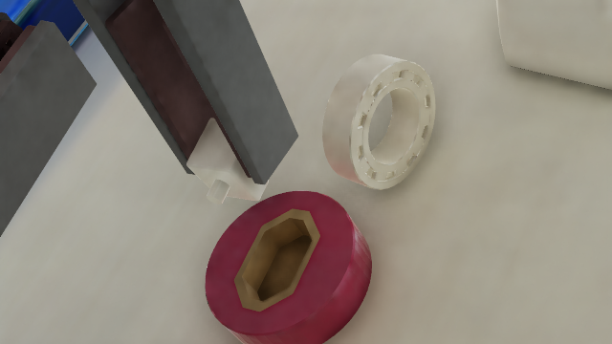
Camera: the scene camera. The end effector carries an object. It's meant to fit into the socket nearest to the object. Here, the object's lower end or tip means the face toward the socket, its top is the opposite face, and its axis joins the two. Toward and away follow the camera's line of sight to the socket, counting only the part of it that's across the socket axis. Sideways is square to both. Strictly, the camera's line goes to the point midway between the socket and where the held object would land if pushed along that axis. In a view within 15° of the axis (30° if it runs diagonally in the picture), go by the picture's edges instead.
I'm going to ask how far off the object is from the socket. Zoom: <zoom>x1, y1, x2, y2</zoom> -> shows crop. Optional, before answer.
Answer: <zoom>160, 104, 400, 344</zoom>
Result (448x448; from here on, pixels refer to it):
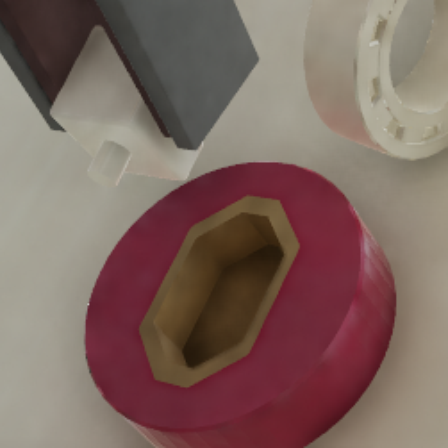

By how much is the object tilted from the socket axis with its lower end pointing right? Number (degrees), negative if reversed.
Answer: 3

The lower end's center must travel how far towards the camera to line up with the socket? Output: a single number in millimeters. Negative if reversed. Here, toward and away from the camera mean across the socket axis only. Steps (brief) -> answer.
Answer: Lower end at (166,132), socket at (218,287)
Gap along the axis ≈ 25.5 mm
Pushed straight in, it lands at (236,218)
Its miss has a component of 41.2 px farther from the camera
Scale that way ≈ 4.3 px/mm
Offset = 41.2 / 4.3 = 9.6 mm
=> 9.6

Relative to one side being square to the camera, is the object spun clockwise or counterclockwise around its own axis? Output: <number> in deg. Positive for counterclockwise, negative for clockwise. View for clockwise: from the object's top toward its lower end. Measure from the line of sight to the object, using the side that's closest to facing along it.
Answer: 30
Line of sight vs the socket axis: 43 degrees
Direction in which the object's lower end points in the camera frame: [0.44, 0.53, 0.72]
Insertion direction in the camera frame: [0.42, 0.59, 0.69]
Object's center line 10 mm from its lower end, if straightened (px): (136,94)
